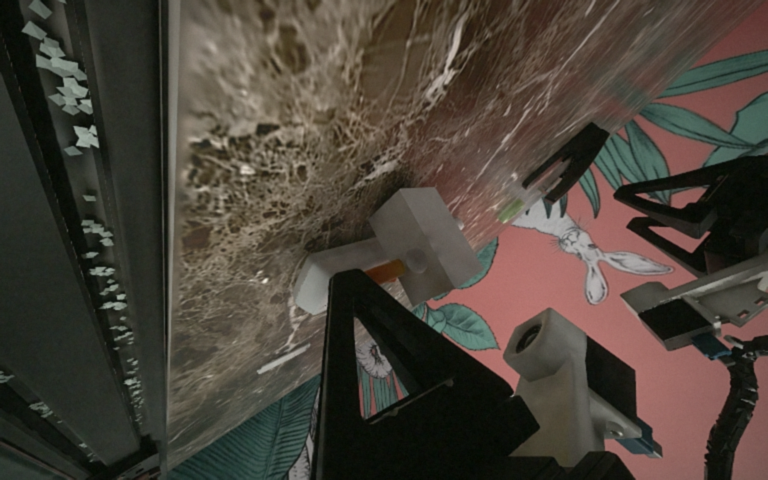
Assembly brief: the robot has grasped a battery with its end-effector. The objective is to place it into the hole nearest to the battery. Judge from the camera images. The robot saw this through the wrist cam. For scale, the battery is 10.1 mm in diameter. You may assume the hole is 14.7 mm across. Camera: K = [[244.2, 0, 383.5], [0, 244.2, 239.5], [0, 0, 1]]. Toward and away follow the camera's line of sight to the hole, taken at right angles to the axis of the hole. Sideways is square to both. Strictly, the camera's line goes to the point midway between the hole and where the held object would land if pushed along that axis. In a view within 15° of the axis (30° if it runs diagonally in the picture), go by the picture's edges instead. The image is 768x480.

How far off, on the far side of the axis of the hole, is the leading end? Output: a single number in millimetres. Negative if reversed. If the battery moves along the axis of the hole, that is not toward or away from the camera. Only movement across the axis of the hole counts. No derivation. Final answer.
10
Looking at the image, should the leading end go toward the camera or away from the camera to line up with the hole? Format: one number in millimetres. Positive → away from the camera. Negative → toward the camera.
-10
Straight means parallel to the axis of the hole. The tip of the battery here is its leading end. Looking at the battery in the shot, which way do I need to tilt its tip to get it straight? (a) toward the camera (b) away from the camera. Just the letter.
b
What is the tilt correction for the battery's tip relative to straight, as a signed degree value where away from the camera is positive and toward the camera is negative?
+14°
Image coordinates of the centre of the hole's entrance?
(416, 260)
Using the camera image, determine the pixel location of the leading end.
(401, 266)
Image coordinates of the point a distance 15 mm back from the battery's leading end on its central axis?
(380, 274)
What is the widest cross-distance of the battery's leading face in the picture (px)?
17 px
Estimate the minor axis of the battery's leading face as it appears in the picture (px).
9 px
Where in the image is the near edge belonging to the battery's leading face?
(406, 264)
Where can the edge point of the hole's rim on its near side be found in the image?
(426, 256)
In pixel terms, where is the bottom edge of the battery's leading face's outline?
(404, 274)
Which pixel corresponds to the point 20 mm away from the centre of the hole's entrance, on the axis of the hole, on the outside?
(392, 269)
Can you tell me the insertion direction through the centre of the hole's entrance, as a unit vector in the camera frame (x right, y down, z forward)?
[0.68, -0.18, 0.71]
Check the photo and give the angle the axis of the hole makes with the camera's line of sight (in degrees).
39 degrees
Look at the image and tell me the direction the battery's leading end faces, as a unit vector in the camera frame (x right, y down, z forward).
[0.81, -0.26, 0.52]
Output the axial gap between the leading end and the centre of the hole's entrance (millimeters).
2 mm
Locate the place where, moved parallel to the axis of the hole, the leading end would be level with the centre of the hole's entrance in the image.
(403, 265)
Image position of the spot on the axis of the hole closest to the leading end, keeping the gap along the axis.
(414, 261)
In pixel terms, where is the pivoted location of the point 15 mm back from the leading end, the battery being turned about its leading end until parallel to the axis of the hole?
(383, 273)
